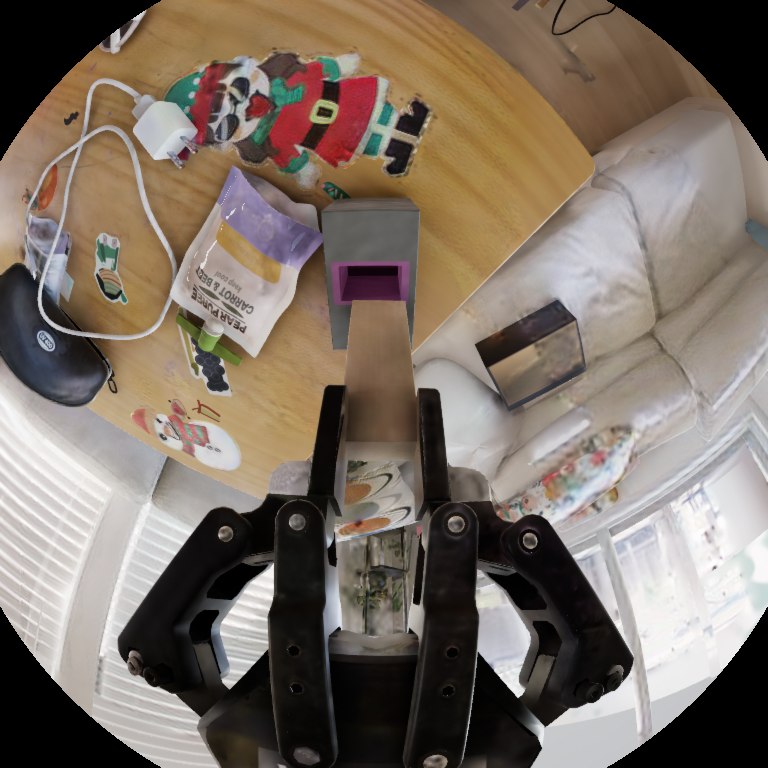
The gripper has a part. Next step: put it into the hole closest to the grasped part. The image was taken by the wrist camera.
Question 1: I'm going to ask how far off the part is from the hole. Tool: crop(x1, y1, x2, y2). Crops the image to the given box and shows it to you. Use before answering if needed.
crop(210, 160, 500, 450)
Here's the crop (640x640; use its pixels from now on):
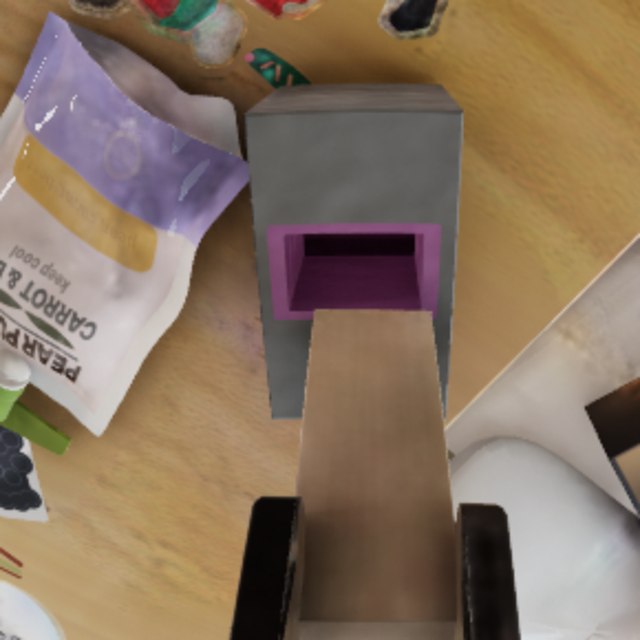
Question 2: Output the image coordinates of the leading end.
(372, 334)
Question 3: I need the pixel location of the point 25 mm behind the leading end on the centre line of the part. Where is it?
(372, 411)
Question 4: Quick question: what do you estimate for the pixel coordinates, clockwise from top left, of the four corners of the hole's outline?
(283, 234), (424, 233), (421, 310), (288, 311)
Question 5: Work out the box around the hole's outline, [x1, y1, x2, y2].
[283, 233, 424, 311]
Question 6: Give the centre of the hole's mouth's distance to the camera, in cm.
14.5 cm
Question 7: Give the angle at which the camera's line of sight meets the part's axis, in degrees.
36 deg
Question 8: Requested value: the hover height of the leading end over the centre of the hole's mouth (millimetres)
2 mm
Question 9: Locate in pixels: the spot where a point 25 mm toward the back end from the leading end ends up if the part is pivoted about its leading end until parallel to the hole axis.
(370, 395)
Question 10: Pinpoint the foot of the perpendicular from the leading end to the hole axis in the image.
(353, 276)
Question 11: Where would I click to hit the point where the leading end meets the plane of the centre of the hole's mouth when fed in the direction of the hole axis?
(372, 329)
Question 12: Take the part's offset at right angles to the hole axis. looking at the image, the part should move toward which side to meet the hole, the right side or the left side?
the left side
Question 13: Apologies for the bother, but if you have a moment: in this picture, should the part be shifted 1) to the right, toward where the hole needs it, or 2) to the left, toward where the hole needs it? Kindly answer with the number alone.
2
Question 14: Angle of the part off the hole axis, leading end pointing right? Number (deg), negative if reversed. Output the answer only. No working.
-1
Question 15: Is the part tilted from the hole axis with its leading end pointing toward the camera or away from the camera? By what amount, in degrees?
toward, 9 deg
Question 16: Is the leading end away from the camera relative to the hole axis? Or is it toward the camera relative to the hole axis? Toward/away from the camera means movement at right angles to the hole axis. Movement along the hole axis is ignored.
away
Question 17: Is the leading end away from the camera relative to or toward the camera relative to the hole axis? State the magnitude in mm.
away, 13 mm
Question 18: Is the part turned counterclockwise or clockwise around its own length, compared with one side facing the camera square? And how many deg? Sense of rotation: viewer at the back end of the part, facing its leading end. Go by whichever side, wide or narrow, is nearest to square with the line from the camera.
clockwise, 1 deg
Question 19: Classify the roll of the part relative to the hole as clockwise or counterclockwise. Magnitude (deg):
clockwise, 2 deg
